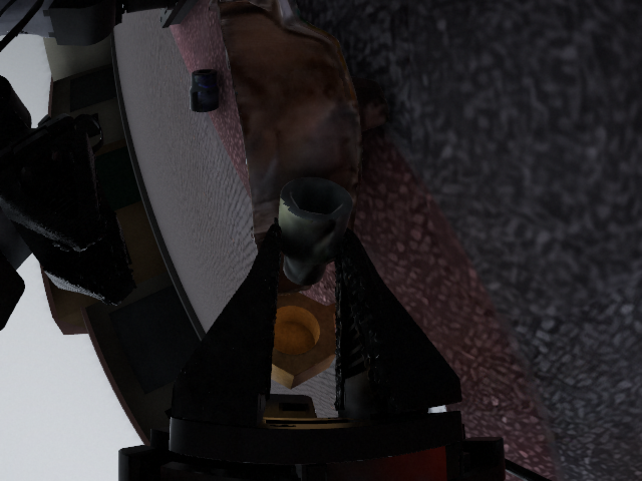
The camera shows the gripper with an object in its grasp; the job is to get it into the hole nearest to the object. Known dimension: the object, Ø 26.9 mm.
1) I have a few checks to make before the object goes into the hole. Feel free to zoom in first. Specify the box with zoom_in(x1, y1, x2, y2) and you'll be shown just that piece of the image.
zoom_in(190, 150, 440, 400)
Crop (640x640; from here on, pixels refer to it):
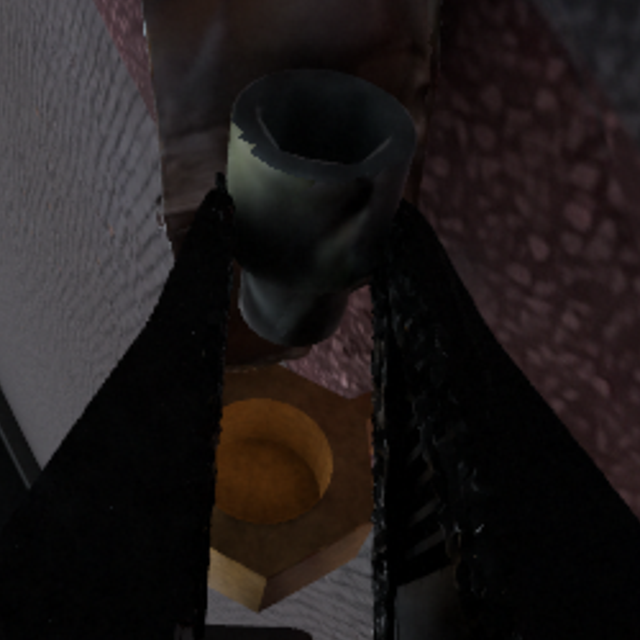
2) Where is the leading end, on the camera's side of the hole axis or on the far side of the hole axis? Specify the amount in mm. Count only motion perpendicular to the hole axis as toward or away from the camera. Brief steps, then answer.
Leading end at [292, 305], hole at [262, 458]
Gap along the axis ≈ 43.5 mm
Pushed straight in, it lands at [271, 421]
Its miss has a component of 37.5 px away from the camera
Scale that way ≈ 3.85 px/mm
Offset = 37.5 / 3.85 = 9.7 mm
=> 9.7 mm to the far side
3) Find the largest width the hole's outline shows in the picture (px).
141
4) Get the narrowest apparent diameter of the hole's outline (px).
124
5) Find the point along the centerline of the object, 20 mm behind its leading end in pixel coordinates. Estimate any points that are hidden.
[305, 229]
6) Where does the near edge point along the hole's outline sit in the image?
[251, 522]
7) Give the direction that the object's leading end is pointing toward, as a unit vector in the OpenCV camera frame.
[-0.15, 0.70, 0.70]
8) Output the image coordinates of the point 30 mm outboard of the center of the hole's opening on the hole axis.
[274, 388]
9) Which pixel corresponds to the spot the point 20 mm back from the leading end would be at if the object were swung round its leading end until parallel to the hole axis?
[305, 230]
